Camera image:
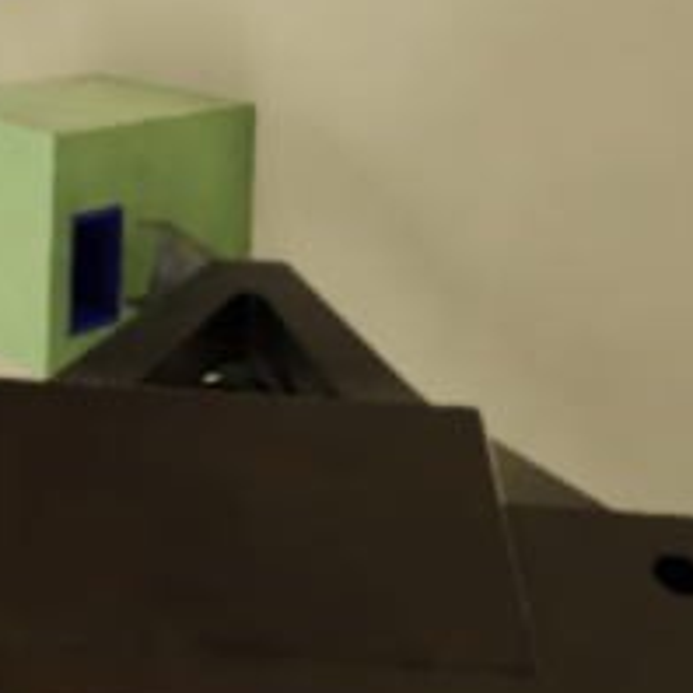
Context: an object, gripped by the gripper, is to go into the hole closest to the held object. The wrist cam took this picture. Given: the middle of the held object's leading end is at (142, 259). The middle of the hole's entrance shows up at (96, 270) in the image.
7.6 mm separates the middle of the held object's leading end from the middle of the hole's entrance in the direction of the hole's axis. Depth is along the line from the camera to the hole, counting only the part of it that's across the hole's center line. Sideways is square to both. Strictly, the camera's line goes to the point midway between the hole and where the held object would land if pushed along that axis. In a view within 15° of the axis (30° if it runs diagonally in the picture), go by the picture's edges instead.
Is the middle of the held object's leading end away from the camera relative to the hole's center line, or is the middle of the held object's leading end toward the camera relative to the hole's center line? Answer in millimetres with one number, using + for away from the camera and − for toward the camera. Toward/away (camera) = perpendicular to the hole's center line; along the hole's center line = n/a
1
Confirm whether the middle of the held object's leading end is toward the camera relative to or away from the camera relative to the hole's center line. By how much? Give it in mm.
1 mm away
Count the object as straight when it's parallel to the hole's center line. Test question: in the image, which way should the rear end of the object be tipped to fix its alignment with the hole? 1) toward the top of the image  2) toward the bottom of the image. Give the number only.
1
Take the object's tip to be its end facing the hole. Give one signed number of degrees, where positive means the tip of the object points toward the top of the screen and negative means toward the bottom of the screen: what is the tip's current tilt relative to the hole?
11
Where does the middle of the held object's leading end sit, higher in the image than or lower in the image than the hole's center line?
higher
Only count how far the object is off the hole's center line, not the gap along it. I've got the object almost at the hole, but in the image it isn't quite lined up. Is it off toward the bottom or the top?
top
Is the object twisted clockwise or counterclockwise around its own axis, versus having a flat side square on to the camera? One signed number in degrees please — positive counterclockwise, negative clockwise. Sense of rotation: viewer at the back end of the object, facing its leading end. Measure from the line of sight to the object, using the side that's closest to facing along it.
26
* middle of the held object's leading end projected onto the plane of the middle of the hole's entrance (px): (107, 247)
